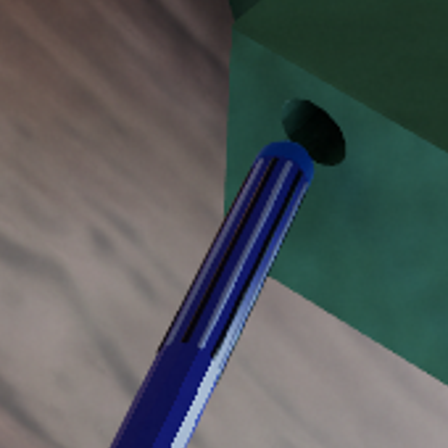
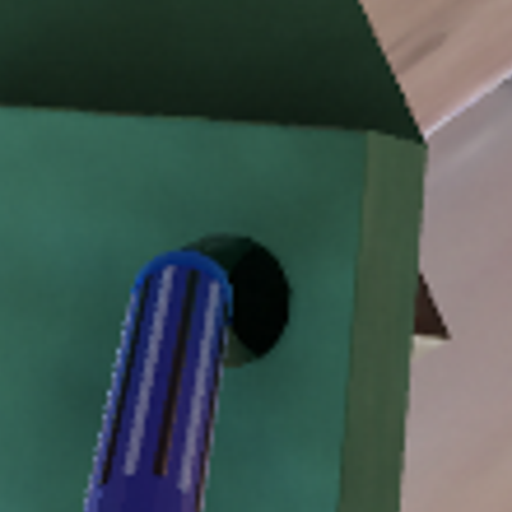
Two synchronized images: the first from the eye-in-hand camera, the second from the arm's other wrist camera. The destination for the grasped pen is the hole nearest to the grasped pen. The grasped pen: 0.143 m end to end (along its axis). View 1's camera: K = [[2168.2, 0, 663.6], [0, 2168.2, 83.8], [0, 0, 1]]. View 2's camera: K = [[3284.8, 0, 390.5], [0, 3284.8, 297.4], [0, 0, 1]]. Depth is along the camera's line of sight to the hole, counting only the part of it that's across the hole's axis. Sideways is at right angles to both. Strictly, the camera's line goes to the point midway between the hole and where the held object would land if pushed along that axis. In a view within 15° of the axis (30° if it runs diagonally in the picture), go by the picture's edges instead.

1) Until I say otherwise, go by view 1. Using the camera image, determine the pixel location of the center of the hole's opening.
(313, 132)
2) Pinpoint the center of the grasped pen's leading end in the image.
(289, 158)
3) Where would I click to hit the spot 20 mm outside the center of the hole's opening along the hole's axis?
(200, 235)
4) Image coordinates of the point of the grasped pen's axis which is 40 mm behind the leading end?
(177, 387)
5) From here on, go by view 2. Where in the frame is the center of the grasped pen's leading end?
(183, 288)
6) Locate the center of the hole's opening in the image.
(224, 301)
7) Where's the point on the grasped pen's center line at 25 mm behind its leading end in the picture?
(156, 439)
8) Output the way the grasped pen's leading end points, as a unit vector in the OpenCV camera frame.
[0.01, -0.37, 0.93]
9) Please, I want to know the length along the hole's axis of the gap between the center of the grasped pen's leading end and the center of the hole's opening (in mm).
3.4 mm
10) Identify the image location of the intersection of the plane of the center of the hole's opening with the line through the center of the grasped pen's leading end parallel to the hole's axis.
(195, 288)
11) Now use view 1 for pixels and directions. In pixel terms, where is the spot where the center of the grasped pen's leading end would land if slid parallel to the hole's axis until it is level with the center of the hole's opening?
(307, 142)
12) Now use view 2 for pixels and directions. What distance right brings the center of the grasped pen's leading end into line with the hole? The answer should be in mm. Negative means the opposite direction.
+2.0
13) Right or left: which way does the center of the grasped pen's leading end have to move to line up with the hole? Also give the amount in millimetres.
right, 2.0 mm
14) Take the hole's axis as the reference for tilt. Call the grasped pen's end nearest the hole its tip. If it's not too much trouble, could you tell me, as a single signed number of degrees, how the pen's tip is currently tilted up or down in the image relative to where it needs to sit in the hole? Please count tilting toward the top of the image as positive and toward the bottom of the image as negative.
+22°
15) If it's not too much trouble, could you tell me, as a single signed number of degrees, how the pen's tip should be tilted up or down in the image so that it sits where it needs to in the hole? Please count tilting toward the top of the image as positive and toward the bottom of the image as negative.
-22°
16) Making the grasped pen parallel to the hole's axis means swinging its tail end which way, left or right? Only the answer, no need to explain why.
left
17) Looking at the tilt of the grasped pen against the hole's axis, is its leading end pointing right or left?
left
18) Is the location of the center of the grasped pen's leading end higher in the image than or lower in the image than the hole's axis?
higher
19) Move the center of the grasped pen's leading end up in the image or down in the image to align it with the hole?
down
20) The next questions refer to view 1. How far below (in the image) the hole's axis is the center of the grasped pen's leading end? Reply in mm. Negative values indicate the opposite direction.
+0.3
